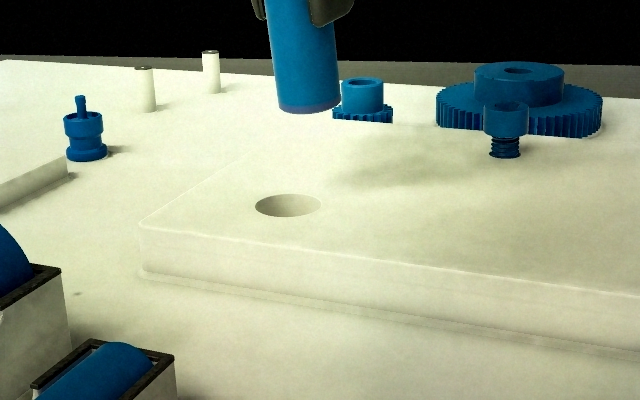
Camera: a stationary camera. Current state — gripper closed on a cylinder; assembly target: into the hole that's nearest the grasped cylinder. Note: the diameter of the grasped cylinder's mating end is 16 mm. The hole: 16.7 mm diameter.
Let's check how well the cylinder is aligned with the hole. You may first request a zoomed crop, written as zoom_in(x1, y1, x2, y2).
zoom_in(70, 0, 430, 360)
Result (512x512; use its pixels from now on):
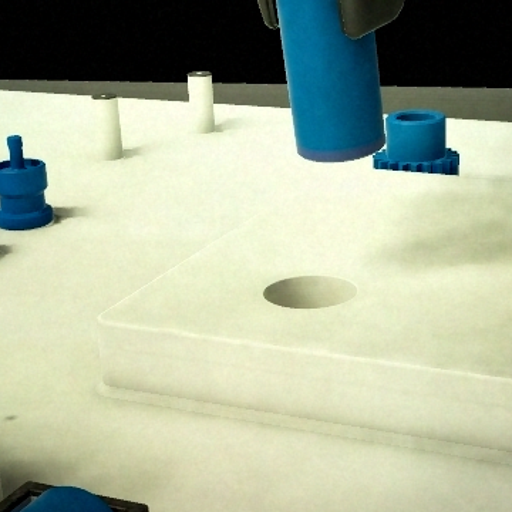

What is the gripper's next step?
Swing the cylinder's top 4.8° right and 4.5° farther from the camera, pivoting on its lower end. Move the cylinder 6.5 mm left and 6.8 mm closer to the camera. Then slide it straight in.

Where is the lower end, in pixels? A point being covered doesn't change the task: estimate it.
(341, 148)

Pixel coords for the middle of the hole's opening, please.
(310, 290)

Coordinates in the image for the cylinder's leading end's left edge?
(296, 153)

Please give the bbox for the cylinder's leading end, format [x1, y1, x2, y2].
[297, 133, 386, 164]

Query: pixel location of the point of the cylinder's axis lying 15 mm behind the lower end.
(331, 66)

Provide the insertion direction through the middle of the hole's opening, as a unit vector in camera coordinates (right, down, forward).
[0.03, 0.94, 0.35]

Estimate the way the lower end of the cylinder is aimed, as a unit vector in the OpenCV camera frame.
[0.11, 0.90, 0.42]

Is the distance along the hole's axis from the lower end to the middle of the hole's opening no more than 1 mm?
no

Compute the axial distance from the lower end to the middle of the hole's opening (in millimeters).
24.3

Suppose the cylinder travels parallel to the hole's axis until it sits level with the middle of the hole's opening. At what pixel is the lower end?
(345, 276)

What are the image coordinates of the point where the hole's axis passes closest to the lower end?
(304, 159)

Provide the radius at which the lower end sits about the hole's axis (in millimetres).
9.4
